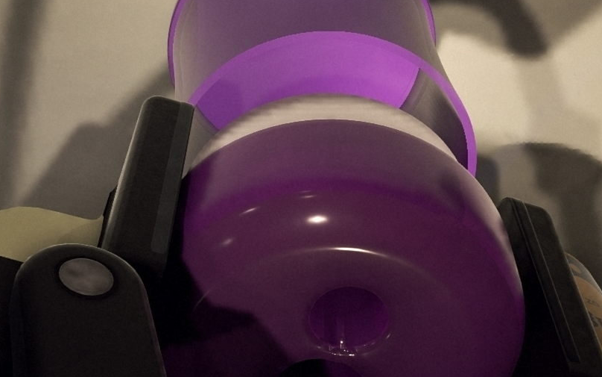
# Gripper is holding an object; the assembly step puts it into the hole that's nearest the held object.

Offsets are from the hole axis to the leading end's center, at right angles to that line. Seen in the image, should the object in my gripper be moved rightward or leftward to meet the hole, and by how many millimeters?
Rightward, 1 mm
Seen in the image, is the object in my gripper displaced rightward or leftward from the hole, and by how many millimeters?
Leftward, 1 mm
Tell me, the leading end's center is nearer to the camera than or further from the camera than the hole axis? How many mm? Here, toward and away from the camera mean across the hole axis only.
Further, 4 mm
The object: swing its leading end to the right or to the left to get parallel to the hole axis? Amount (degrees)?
Left, 3°
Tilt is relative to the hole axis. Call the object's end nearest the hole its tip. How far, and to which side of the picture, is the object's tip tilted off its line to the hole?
3° to the right
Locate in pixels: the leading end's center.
[323, 223]
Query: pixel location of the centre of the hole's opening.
[321, 175]
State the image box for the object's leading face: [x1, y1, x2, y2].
[177, 93, 471, 334]
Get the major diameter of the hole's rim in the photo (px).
295 px
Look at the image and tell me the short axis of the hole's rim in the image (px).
249 px
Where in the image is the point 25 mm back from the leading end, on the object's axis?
[329, 347]
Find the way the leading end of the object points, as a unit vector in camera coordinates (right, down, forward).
[0.02, -0.52, 0.85]
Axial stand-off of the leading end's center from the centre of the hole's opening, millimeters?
6 mm
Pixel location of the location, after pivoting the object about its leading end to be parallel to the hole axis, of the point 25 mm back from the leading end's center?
[342, 346]
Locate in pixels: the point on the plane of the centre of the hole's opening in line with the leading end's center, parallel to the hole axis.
[319, 197]
